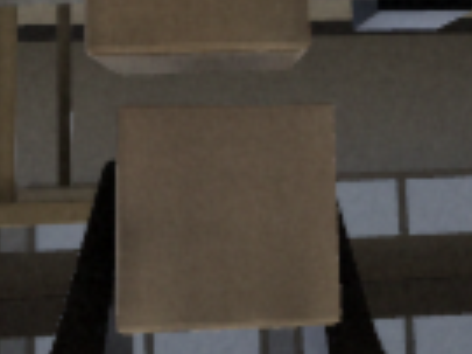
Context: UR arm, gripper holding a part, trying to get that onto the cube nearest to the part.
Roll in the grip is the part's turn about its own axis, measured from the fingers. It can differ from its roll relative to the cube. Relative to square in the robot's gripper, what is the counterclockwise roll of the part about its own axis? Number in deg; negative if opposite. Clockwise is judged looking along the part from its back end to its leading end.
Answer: -6
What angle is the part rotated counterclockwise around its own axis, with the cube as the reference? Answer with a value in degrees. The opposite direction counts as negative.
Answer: -5
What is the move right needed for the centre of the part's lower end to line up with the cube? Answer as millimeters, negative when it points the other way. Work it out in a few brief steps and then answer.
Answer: Leading end at (217, 109), cube at (201, 64)
Gap along the axis ≈ 6.4 mm
Pushed straight on, it lands at (216, 67)
Its miss has a component of 14.9 px right
Scale that way ≈ 6.75 px/mm
Offset = 14.9 / 6.75 = 2.2 mm
Answer: -2.2
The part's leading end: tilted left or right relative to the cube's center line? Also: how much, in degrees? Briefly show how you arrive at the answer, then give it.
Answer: Leading end at (217, 109)
20 mm back along its center line: (218, 246)
If it were straight, that would be at (221, 246)
The difference has a component of 2.7 px left
At about 6.82 px/mm, that's 2.7 / 6.82 = 0.4 mm
Its back end leans asin(0.4 / 20) = 1° that way, so its leading end points right
Answer: Right, 1°
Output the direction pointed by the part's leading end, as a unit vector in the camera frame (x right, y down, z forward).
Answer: [-0.01, -0.99, 0.13]
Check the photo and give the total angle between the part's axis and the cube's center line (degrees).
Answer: 1°
